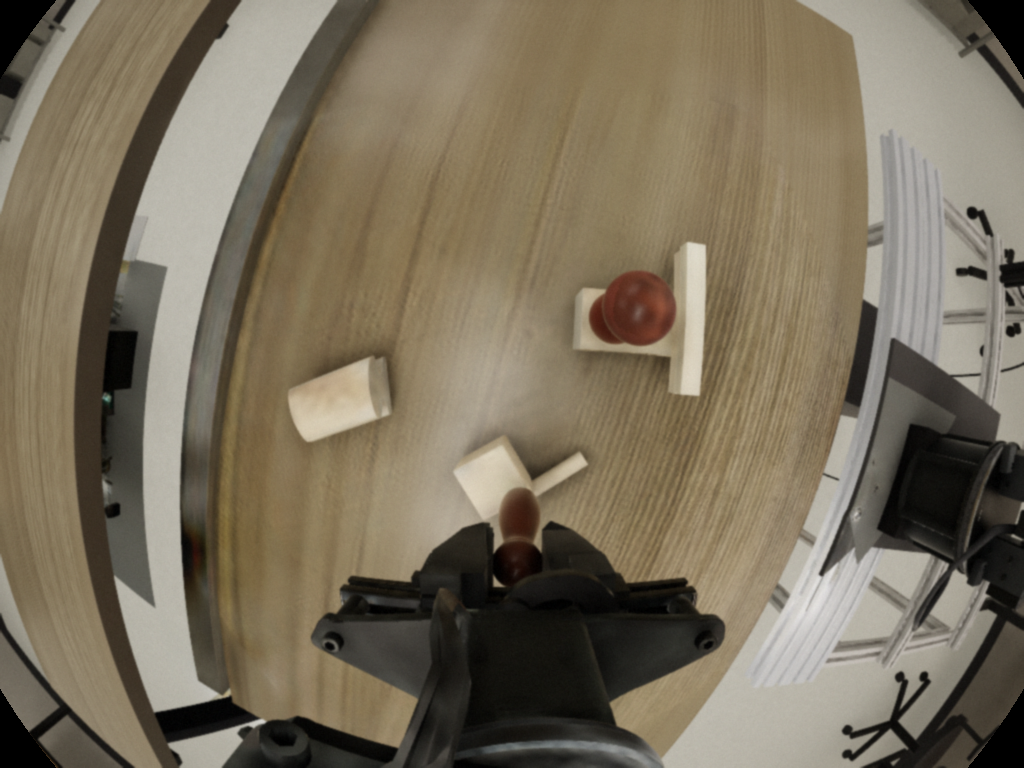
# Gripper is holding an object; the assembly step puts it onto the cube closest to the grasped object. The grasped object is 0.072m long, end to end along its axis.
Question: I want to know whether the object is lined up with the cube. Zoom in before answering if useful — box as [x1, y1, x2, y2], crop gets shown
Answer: [400, 370, 640, 610]
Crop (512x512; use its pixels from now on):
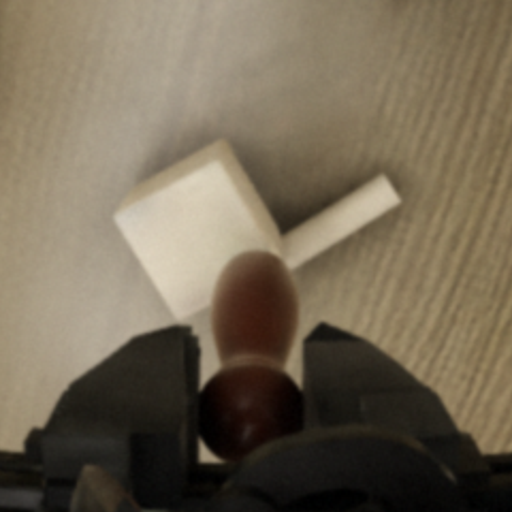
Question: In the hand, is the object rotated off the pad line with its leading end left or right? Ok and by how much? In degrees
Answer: right, 1.5°
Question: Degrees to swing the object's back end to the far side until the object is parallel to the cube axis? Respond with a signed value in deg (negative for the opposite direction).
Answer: 0.5
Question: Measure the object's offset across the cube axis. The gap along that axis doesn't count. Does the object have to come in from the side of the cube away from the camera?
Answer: Yes
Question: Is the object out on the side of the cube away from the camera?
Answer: Yes
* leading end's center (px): [256, 284]
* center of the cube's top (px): [197, 244]
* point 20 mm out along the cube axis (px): [190, 273]
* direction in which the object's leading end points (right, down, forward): [0.03, -0.06, 1.00]
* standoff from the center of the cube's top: 3.3 mm
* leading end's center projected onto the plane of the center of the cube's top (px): [256, 279]
